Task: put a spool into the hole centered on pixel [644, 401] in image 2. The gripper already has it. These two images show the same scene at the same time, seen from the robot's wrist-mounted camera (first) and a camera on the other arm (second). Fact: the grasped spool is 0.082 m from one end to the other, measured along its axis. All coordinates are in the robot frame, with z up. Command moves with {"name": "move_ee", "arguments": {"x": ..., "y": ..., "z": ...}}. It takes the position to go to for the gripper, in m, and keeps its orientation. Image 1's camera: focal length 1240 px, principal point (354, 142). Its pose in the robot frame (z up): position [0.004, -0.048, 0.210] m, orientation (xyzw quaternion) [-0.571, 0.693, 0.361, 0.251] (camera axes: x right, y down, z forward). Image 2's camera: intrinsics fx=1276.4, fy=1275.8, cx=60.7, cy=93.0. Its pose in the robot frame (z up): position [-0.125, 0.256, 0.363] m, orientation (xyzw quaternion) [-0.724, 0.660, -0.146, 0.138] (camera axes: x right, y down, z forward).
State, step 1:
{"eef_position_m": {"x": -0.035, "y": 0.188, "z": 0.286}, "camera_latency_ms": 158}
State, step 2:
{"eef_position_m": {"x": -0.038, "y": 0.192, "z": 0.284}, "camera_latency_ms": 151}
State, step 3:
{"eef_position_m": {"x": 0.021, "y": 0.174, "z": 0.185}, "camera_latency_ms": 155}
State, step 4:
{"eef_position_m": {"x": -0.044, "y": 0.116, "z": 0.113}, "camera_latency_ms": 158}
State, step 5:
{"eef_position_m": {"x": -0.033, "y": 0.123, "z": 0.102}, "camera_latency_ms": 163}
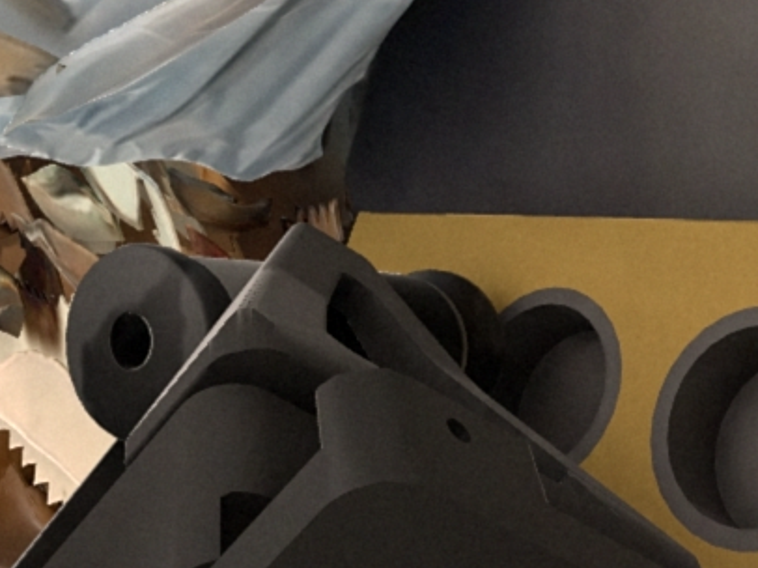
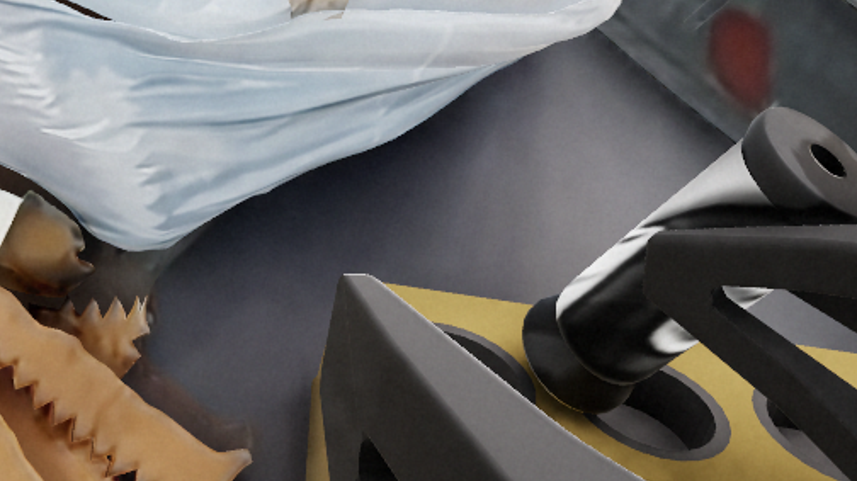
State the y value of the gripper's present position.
0.123 m
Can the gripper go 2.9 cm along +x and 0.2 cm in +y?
{"name": "move_ee", "arguments": {"x": -0.004, "y": 0.125, "z": 0.102}}
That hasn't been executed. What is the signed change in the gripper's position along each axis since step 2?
{"x": 0.005, "y": -0.069, "z": -0.182}
